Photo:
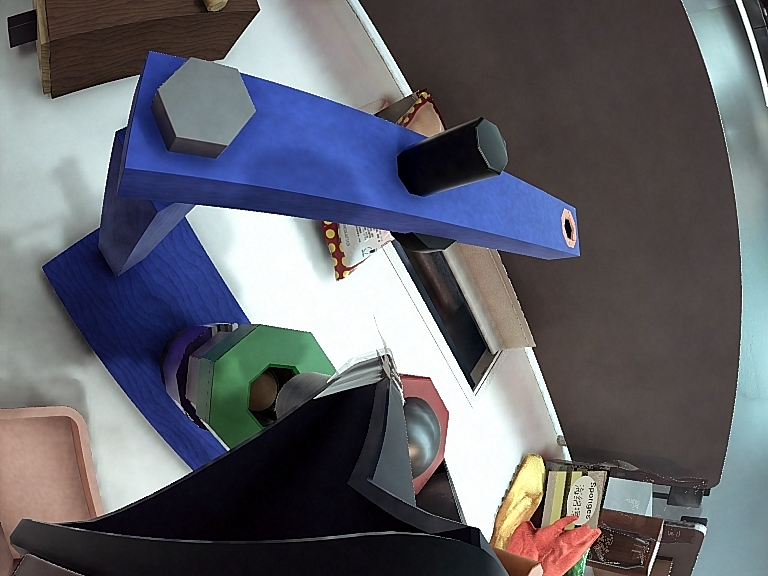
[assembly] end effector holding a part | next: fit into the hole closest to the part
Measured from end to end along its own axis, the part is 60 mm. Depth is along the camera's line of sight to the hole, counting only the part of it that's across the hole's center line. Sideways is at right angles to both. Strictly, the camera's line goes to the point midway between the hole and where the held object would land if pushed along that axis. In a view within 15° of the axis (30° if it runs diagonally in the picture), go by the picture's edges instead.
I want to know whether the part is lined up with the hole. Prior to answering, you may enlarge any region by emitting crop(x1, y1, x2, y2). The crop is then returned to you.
crop(170, 180, 480, 490)
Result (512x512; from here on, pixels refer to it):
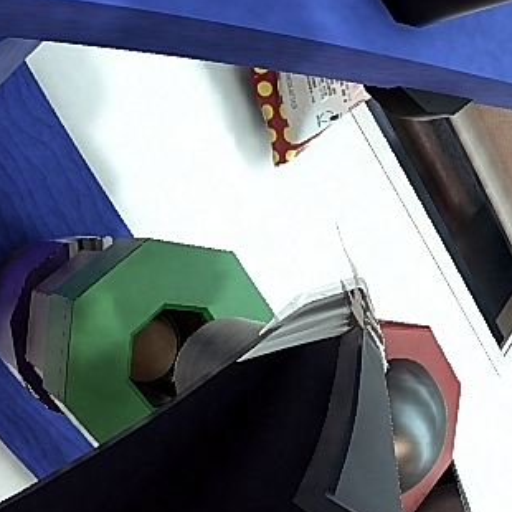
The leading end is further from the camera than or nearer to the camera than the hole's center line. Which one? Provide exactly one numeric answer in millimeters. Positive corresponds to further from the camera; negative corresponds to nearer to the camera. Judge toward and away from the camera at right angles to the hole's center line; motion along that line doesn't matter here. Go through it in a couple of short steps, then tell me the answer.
Leading end at [217, 371], hole at [179, 360]
Gap along the axis ≈ 32.9 mm
Pushed straight in, it lands at [153, 348]
Its miss has a component of 28.5 px nearer to the camera
Scale that way ≈ 3.42 px/mm
Offset = 28.5 / 3.42 = 8.3 mm
So: -8.3
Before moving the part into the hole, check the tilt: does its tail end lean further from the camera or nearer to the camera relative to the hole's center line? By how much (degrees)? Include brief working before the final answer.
If it were straight, the part would be seen about 32° from end-on
It's seen about 31° from end-on
Its tail end leans 32 - 31 = 1° nearer to the camera, so its leading end points further from the camera
So: nearer, 1°
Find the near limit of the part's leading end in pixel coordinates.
[174, 355]
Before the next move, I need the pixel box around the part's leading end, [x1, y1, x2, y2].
[171, 321, 260, 420]
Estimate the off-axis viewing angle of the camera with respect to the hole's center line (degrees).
28°
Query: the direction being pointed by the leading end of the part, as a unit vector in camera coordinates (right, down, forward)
[-0.66, 0.06, 0.75]
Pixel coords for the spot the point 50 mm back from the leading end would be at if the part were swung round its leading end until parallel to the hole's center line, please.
[381, 423]
